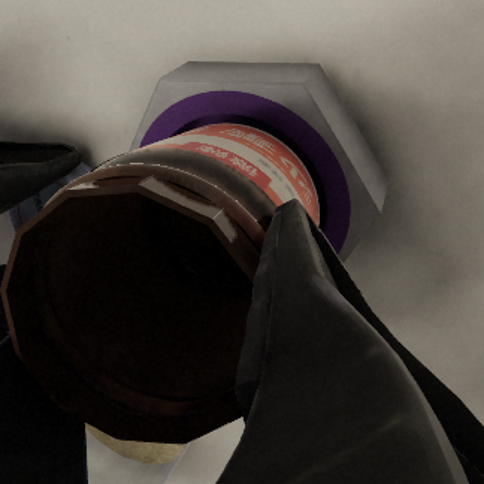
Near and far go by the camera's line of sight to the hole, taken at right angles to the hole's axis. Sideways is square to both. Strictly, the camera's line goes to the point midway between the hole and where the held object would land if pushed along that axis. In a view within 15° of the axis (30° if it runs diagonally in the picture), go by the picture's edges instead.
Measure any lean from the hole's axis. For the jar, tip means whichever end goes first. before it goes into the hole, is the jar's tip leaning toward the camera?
no
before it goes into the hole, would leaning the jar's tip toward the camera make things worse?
no
